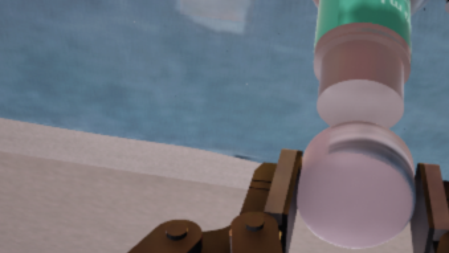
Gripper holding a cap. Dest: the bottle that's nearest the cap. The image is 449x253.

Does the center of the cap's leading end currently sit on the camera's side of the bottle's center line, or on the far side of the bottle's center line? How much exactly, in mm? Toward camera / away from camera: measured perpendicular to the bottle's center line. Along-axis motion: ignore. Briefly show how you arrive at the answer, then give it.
Leading end at (357, 169), bottle at (360, 108)
Gap along the axis ≈ 20.6 mm
Pushed straight on, it lands at (360, 122)
Its miss has a component of 13.7 px away from the camera
Scale that way ≈ 1.67 px/mm
Offset = 13.7 / 1.67 = 8.2 mm
=> far side, 8.2 mm

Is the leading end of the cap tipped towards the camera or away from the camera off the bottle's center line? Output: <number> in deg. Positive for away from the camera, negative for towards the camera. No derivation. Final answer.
24

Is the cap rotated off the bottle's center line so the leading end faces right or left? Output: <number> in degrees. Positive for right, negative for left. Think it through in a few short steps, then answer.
Leading end at (357, 169)
20 mm back along its center line: (356, 203)
If it were straight, that would be at (354, 220)
The difference has a component of 0.2 px right
At about 3.07 px/mm, that's 0.2 / 3.07 = 0.1 mm
Its back end leans asin(0.1 / 20) = 0° that way
=> 0
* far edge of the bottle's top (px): (359, 134)
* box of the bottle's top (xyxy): [316, 80, 404, 134]
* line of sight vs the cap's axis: 33°
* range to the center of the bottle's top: 22.0 cm
